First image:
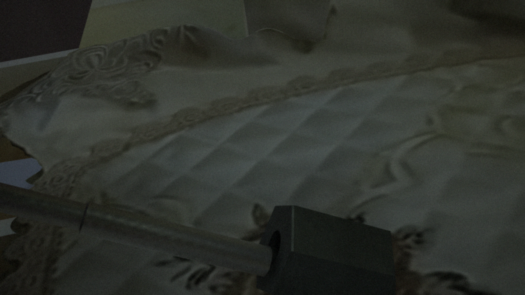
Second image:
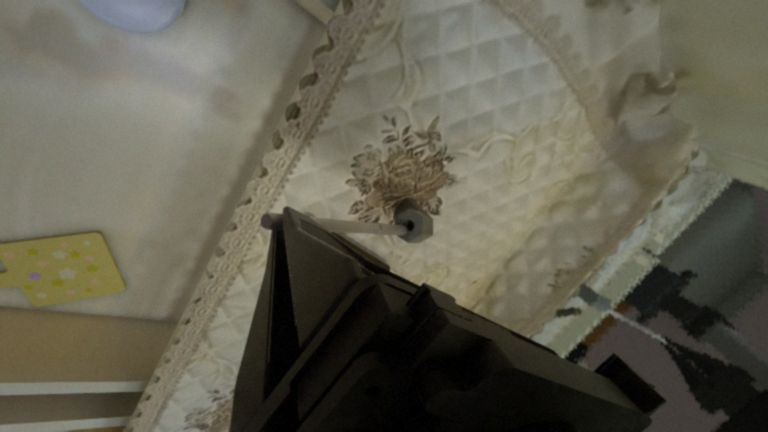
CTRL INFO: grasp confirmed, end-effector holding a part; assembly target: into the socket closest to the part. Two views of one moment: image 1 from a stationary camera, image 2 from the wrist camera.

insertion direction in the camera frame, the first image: [0.92, 0.27, 0.27]
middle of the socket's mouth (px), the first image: (273, 247)
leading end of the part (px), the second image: (402, 230)
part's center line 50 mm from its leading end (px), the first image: (82, 217)
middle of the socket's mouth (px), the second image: (408, 225)
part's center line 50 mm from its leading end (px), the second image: (375, 228)
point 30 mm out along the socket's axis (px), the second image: (394, 223)

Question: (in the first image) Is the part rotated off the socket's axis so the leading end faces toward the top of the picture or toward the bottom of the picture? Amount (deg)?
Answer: 0°
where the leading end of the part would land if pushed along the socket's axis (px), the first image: (275, 263)
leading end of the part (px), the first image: (266, 261)
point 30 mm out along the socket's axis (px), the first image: (171, 222)
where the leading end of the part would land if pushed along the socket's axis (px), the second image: (403, 230)

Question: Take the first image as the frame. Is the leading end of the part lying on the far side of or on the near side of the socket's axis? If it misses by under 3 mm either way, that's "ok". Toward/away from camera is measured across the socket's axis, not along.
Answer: near side

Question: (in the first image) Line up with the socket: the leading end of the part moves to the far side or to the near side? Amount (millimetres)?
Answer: far side, 4 mm
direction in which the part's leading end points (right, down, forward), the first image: [0.92, 0.28, 0.28]
